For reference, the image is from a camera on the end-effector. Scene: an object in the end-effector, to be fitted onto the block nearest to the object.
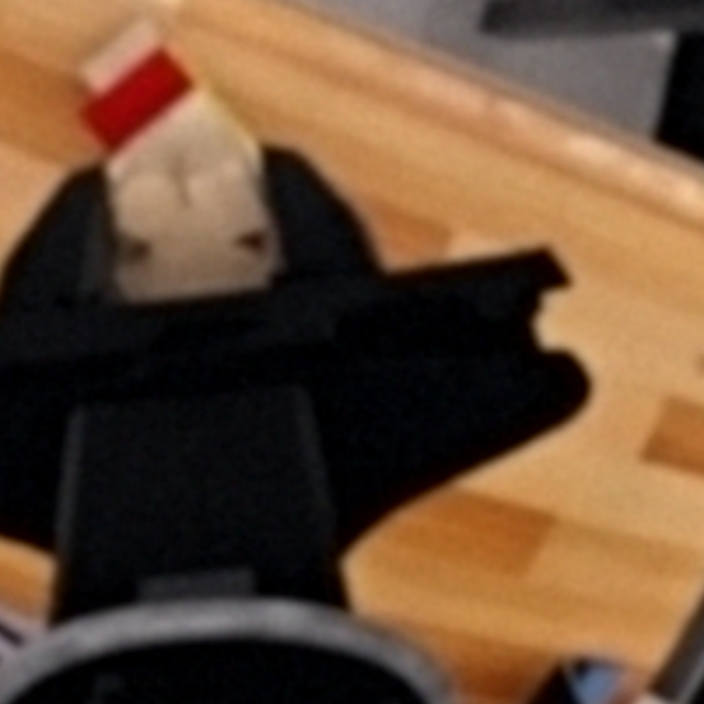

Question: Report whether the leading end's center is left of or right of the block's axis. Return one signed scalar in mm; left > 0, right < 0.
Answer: 0
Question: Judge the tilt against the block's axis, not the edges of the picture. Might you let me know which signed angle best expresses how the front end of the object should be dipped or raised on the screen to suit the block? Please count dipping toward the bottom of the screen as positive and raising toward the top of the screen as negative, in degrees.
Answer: +10.5°
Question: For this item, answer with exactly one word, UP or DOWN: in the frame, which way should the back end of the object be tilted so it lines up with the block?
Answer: UP
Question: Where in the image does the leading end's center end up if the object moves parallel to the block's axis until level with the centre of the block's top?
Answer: (190, 176)
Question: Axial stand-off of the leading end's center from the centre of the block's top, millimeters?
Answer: Hard to tell when looking along the axis: about 24 to 47 mm. A look from the side would settle it.
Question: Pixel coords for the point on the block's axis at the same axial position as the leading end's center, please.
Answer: (190, 198)
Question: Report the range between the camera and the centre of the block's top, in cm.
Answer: 22.4 cm
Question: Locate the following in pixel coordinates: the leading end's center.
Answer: (189, 196)
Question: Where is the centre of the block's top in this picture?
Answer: (190, 177)
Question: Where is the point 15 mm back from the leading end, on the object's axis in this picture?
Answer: (189, 222)
